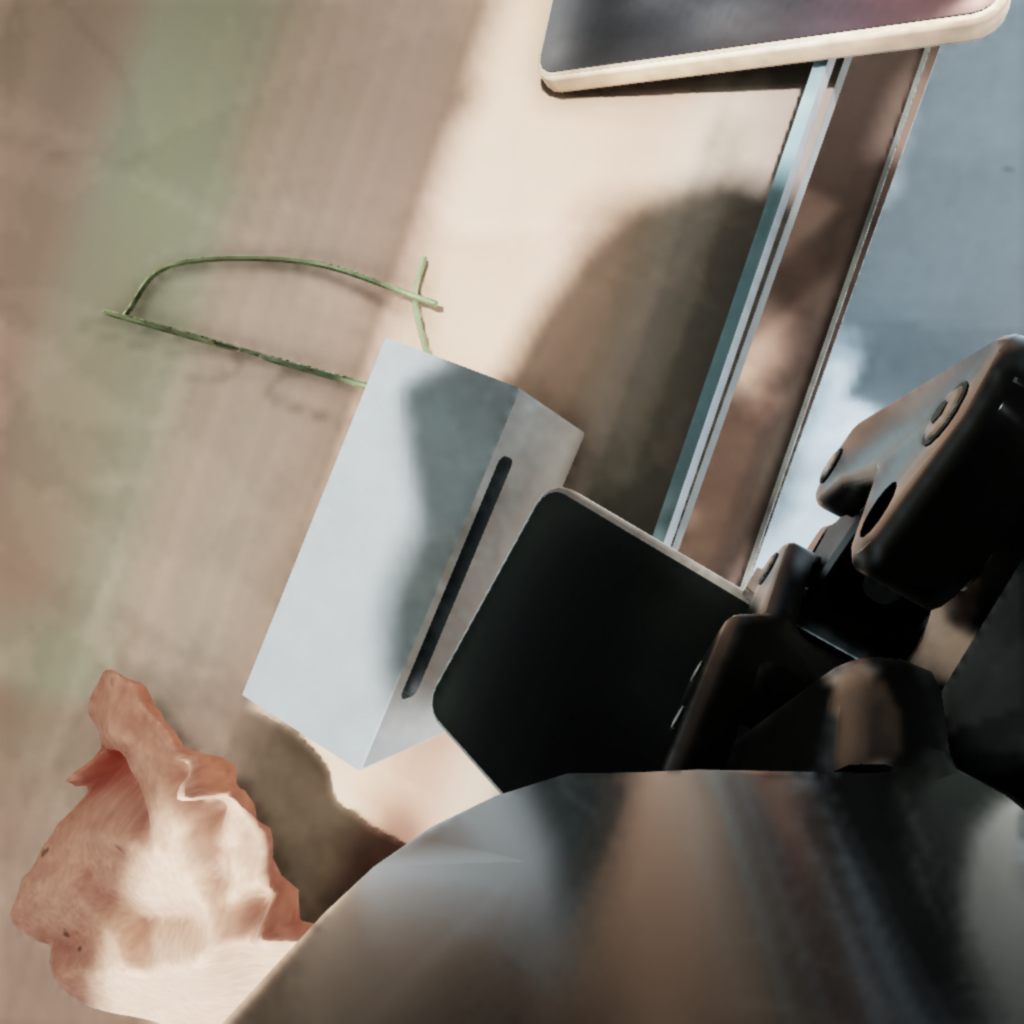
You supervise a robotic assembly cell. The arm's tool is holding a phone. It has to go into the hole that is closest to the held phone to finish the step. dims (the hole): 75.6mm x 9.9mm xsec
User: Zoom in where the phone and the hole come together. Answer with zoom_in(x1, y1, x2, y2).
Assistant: zoom_in(340, 340, 760, 760)
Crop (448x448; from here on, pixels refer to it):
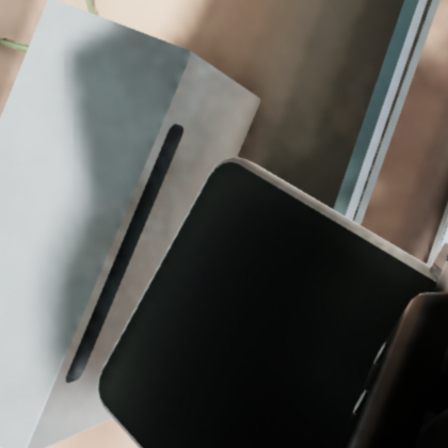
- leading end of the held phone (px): (162, 273)
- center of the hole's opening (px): (124, 254)
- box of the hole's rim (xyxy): [65, 123, 183, 380]
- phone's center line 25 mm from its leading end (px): (222, 323)
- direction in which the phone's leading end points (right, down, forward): [-0.60, -0.40, 0.69]
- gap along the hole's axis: 12 mm
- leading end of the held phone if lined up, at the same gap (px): (162, 273)
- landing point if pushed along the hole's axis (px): (124, 254)
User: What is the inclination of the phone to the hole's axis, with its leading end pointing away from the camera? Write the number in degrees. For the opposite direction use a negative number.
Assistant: 22
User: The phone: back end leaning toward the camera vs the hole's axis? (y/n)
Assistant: yes
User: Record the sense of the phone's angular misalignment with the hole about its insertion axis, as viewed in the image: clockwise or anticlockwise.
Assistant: clockwise
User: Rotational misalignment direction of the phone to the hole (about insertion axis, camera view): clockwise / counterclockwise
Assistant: clockwise
